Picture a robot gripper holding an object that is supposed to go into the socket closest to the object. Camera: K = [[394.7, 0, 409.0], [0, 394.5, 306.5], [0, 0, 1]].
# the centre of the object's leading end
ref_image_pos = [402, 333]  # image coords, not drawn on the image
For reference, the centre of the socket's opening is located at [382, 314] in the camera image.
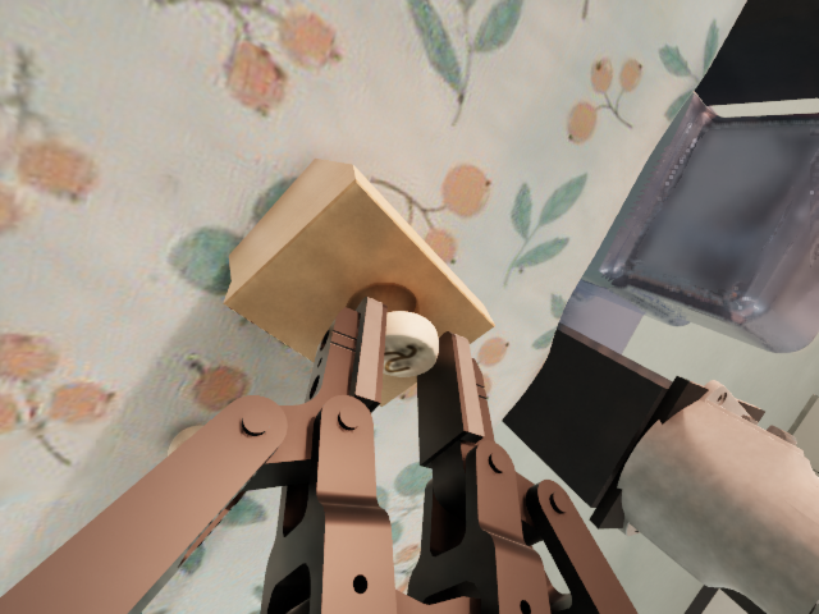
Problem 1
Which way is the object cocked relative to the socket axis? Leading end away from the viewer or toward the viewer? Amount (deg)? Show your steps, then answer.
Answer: If it were straight, the object would be seen about 40° from end-on
It's seen about 51° from end-on
Its tail end leans 51 - 40 = 11° away from the viewer, so its leading end points toward the viewer
Answer: toward, 11°
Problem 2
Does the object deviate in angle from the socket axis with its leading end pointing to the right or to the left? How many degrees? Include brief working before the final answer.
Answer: Leading end at [402, 333]
10 mm back along its center line: [400, 357]
If it were straight, that would be at [407, 353]
The difference has a component of 7.6 px to the left
At about 3.19 px/mm, that's 7.6 / 3.19 = 2.4 mm
Its tail end leans asin(2.4 / 10) = 14° that way, so its leading end points to the right
Answer: right, 14°
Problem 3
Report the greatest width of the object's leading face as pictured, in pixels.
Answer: 70 px
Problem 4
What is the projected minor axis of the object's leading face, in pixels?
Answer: 45 px
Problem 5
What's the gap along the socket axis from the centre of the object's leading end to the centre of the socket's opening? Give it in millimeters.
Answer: 12.3 mm
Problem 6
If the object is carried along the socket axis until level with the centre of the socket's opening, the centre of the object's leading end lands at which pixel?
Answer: [397, 312]
